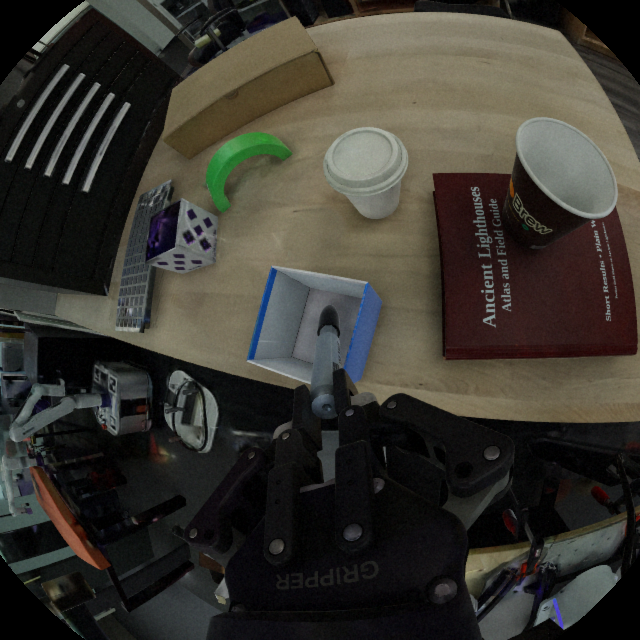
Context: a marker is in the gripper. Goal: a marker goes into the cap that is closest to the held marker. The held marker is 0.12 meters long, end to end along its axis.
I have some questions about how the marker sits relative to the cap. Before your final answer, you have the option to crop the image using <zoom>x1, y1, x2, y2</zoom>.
<zoom>280, 300, 380, 400</zoom>
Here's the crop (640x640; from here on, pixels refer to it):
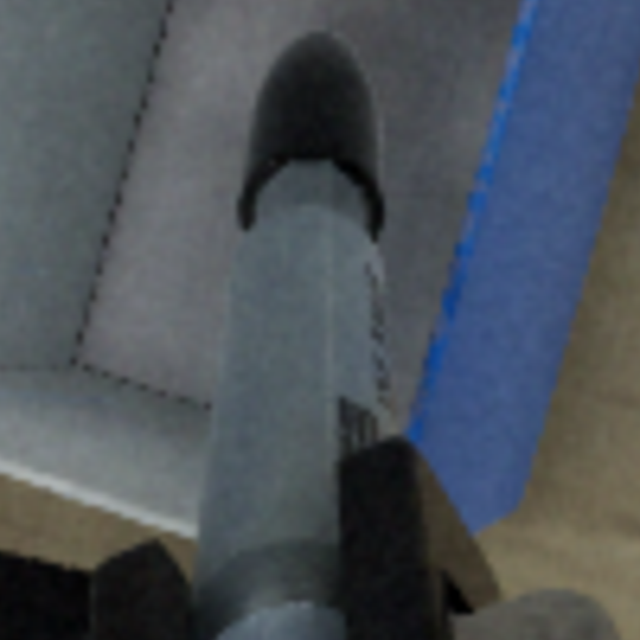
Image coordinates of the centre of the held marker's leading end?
(310, 211)
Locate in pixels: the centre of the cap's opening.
(311, 215)
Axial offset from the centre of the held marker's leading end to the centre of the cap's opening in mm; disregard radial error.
3.1 mm
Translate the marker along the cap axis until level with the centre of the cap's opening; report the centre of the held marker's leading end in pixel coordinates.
(311, 200)
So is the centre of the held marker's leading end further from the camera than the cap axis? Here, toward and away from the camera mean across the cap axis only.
no
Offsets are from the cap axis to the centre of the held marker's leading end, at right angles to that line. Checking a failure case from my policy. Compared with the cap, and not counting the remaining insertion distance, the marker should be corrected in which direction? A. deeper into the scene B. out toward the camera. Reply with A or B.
A
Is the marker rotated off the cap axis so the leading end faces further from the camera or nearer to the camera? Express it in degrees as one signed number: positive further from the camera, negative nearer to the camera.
+11
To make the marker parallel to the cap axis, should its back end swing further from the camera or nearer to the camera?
further
